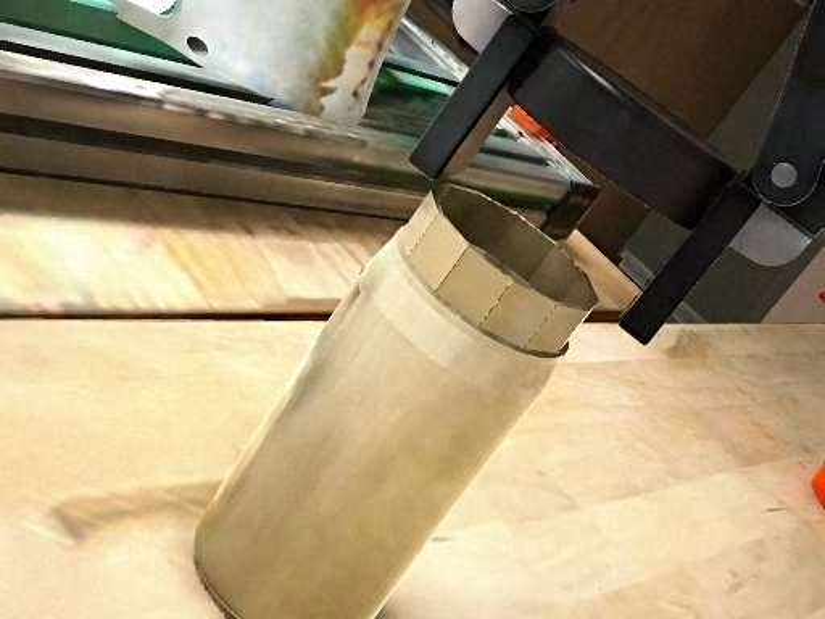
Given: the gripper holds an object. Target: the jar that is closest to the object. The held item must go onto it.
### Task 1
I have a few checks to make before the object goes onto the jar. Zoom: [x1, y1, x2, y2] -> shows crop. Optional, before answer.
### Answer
[360, 0, 750, 390]
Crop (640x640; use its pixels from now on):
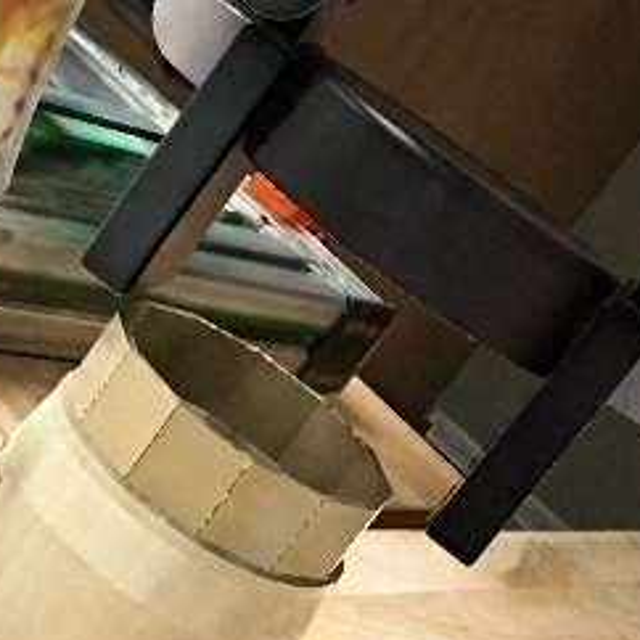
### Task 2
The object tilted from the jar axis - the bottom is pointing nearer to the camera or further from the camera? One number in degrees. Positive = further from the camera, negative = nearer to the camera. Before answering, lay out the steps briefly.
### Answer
Bottom at x=396, y=264
10 mm back along its center line: x=445, y=199
If it were straight, that would be at x=443, y=200
The difference has a component of 1.8 px further from the camera
At about 1.45 px/mm, that's 1.8 / 1.45 = 1.2 mm
Its top leans asin(1.2 / 10) = 7° that way, so its bottom points nearer to the camera
=> -7
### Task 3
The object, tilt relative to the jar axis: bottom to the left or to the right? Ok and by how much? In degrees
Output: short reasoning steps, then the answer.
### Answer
Bottom at x=396, y=264
10 mm back along its center line: x=445, y=199
If it were straight, that would be at x=443, y=200
The difference has a component of 1.3 px to the right
At about 8.09 px/mm, that's 1.3 / 8.09 = 0.2 mm
Its top leans asin(0.2 / 10) = 1° that way, so its bottom points to the left
=> left, 1°
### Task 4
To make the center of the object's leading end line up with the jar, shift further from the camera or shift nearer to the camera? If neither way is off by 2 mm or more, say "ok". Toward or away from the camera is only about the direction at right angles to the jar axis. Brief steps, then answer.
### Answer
Bottom at x=396, y=264, jar at x=256, y=402
Gap along the axis ≈ 25.4 mm
Pushed straight on, it lands at x=279, y=421
Its miss has a component of 1.7 px nearer to the camera
Scale that way ≈ 2.22 px/mm
Offset = 1.7 / 2.22 = 0.8 mm
=> ok
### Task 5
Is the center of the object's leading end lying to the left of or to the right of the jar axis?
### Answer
right
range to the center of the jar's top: 31.0 cm
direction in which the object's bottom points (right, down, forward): [-0.58, 0.78, 0.24]
